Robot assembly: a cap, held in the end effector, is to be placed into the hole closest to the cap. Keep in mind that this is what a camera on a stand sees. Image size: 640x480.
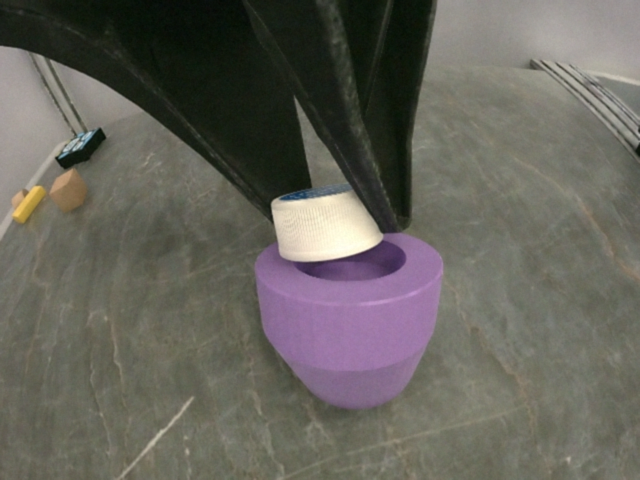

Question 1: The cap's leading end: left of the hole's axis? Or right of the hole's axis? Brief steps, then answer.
Leading end at (331, 243), hole at (348, 255)
Gap along the axis ≈ 2.5 mm
Pushed straight in, it lands at (331, 251)
Its miss has a component of 17.3 px left
Scale that way ≈ 3.43 px/mm
Offset = 17.3 / 3.43 = 5.0 mm
Answer: left
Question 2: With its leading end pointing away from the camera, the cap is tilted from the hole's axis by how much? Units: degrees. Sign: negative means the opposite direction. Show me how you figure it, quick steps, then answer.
If it were straight, the cap would be seen about 70° from end-on
It's seen about 75° from end-on
Its back end leans 75 - 70 = 5° farther from the camera, so its leading end points closer to the camera
Answer: -5
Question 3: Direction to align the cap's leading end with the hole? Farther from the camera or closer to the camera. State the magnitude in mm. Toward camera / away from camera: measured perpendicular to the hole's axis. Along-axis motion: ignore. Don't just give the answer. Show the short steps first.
Leading end at (331, 243), hole at (348, 255)
Gap along the axis ≈ 2.5 mm
Pushed straight in, it lands at (331, 251)
Its miss has a component of 4.2 px farther from the camera
Scale that way ≈ 1.3 px/mm
Offset = 4.2 / 1.3 = 3.2 mm
Answer: 3.2 mm closer
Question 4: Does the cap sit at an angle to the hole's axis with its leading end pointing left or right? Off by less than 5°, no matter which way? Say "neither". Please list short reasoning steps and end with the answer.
Leading end at (331, 243)
10 mm back along its center line: (325, 210)
If it were straight, that would be at (330, 210)
The difference has a component of 4.9 px left
At about 3.51 px/mm, that's 4.9 / 3.51 = 1.4 mm
Its back end leans asin(1.4 / 10) = 8° that way, so its leading end points right
Answer: right
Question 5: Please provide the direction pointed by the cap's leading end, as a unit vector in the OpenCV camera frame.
[0.17, 0.95, 0.25]
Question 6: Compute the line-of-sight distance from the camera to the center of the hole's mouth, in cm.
9.2 cm
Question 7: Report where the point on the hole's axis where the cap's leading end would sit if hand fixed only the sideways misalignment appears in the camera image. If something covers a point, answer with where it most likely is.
(348, 246)
